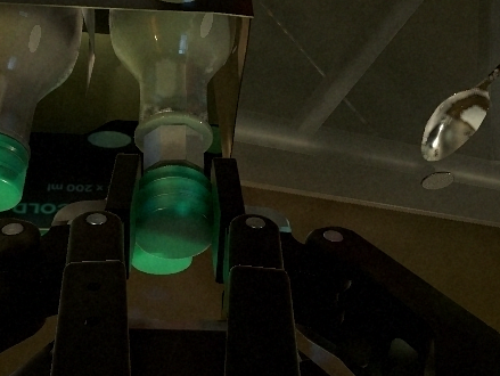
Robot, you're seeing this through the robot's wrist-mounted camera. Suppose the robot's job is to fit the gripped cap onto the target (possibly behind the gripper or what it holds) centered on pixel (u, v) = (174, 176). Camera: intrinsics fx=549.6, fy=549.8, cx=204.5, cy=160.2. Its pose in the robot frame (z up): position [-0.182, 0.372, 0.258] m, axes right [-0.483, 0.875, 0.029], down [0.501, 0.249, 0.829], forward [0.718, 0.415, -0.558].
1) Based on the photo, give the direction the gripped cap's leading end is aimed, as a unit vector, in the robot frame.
[0.22, 0.11, -0.97]
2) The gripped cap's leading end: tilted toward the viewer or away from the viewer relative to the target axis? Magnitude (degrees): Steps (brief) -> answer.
If it were straight, the gripped cap would be seen about 60° from end-on
It's seen about 46° from end-on
Its rear end leans 60 - 46 = 14° toward the viewer, so its leading end points away from the viewer
Final answer: Away, 14°
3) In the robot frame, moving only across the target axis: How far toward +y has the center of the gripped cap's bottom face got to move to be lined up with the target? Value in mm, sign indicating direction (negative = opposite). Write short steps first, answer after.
Move to the right ≈ 0.0 mm, along [-0.44, 0.90, 0.00]
Move away from the viewer ≈ -1.9 mm, along [0.90, 0.44, 0.00]
y: 0.0 × 0.9 + -1.9 × 0.44 = -0.8 mm
Final answer: -0.8
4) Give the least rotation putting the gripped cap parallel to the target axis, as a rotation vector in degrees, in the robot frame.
[-6, 13, 0]
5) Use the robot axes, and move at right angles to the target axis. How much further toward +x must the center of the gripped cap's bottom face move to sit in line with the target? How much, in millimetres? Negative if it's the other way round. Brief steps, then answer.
Move to the right ≈ 0.0 mm, along [-0.44, 0.90, 0.00]
Move away from the viewer ≈ -1.9 mm, along [0.90, 0.44, 0.00]
x: 0.0 × -0.44 + -1.9 × 0.9 = -1.7 mm
Final answer: -1.7
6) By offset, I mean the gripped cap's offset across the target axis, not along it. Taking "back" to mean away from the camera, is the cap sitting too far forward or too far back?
too far back
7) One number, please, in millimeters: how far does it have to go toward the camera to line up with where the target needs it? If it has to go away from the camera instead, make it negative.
+1.9 mm
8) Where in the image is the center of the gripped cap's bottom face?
[174, 194]
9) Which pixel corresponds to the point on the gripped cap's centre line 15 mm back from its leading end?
[174, 231]
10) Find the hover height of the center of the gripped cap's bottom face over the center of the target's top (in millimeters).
5.4 mm
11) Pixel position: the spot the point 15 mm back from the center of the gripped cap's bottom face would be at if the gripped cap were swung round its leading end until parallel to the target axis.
[174, 237]
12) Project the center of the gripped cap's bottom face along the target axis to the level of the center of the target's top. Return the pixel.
[174, 179]
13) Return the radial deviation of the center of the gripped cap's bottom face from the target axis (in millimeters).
1.9 mm
